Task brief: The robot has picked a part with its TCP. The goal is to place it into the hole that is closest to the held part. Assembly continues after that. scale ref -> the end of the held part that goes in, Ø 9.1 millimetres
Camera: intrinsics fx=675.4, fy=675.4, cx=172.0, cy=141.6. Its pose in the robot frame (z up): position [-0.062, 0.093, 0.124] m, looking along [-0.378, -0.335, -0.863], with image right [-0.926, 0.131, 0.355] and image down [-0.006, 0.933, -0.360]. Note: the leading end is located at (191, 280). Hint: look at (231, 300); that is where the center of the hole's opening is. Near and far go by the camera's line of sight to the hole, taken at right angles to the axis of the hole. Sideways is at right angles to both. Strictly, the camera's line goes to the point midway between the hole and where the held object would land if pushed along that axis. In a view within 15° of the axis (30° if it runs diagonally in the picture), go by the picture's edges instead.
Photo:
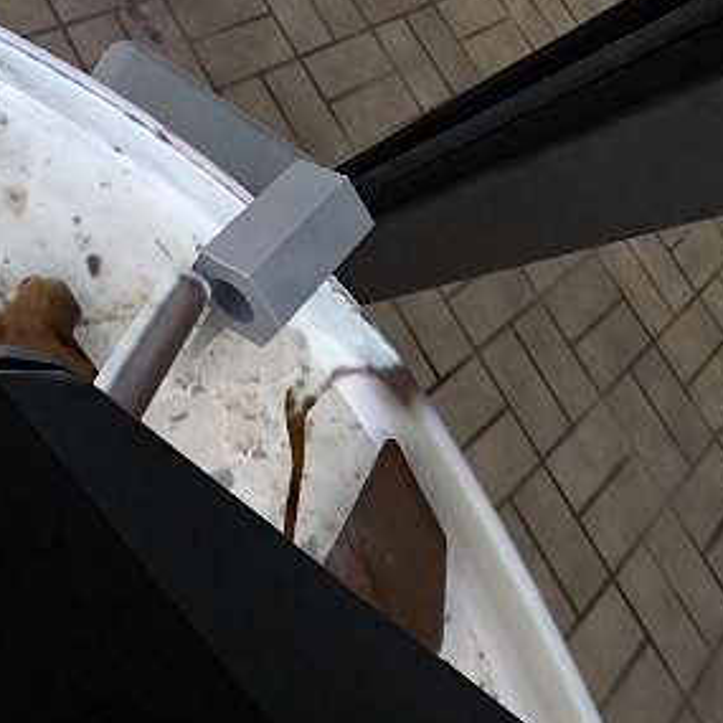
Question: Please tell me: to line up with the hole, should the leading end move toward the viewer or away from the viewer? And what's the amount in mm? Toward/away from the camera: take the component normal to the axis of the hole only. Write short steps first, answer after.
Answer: Leading end at (191, 280), hole at (231, 300)
Gap along the axis ≈ 1.5 mm
Pushed straight in, it lands at (197, 275)
Its miss has a component of 6.5 px away from the viewer
Scale that way ≈ 2.42 px/mm
Offset = 6.5 / 2.42 = 2.7 mm
Answer: Toward, 2.7 mm
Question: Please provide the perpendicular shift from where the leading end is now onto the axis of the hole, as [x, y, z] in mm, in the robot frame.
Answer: [-3.8, 5.4, 3.8]
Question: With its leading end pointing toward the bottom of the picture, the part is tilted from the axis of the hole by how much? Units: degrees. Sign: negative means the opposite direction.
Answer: -13
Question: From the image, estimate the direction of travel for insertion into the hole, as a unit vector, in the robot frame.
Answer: [-0.82, -0.58, 0.00]
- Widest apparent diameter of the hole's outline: 60 px
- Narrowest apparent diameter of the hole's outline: 25 px
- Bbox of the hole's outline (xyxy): [209, 277, 253, 323]
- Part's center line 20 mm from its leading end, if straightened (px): (109, 360)
